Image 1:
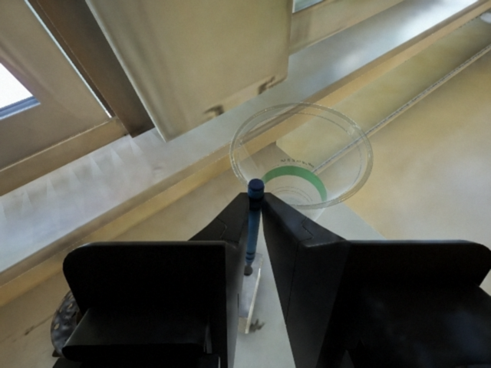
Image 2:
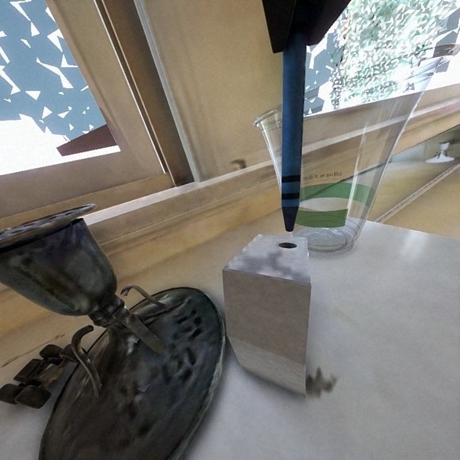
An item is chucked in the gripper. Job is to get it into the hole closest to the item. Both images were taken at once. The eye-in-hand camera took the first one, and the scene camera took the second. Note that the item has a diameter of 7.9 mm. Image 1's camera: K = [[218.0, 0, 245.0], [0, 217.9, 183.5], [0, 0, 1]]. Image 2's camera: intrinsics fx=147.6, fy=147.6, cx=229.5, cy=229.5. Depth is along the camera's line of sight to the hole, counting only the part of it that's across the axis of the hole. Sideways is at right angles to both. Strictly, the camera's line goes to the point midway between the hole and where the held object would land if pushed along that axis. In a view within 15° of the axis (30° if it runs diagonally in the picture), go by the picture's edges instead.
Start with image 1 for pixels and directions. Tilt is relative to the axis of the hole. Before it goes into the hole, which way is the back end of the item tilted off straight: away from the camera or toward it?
The back end is tilted 5° toward the camera.
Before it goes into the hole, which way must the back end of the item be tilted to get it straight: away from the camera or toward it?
The back end must be tilted 5° away from the camera.
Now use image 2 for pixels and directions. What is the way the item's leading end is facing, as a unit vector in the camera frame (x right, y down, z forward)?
[0.09, 0.95, 0.29]
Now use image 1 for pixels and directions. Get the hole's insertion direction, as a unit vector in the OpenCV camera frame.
[-0.06, 0.76, 0.65]
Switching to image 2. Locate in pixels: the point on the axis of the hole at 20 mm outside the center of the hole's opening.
[288, 204]
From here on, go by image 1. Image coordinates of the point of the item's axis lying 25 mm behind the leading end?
[250, 247]
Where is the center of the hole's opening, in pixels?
[247, 270]
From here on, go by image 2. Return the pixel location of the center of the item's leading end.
[289, 231]
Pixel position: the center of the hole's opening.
[287, 245]
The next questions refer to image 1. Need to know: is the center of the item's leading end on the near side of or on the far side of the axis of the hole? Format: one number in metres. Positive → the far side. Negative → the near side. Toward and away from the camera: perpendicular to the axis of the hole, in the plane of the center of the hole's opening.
0.0007
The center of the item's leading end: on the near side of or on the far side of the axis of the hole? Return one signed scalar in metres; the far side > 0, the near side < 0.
0.0007
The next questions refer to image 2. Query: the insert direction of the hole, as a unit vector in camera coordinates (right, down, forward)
[0.05, 0.97, 0.22]
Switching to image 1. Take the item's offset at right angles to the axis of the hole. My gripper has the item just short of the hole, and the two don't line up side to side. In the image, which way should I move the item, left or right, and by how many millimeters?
Left, 0.7 mm
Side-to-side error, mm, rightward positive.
0.7 mm
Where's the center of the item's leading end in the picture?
[248, 264]
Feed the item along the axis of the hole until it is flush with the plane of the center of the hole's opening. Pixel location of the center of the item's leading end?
[248, 269]
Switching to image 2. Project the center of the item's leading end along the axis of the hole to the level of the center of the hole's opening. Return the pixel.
[288, 244]
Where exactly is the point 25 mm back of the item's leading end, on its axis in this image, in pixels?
[290, 176]
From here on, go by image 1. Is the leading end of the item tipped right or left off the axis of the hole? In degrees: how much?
1° right
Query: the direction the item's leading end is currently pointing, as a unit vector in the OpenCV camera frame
[-0.03, 0.71, 0.70]
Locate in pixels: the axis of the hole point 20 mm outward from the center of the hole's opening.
[248, 256]
